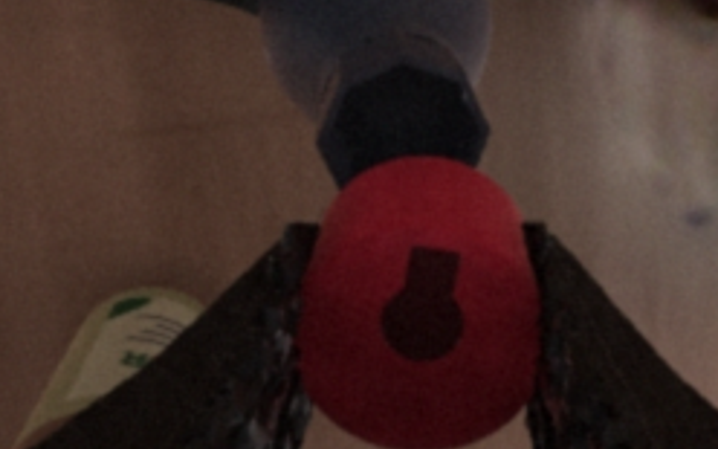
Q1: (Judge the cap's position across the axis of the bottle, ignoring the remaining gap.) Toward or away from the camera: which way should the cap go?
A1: Toward the camera
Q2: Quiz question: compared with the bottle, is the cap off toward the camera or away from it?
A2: Away from it
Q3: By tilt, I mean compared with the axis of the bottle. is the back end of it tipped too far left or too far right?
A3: left
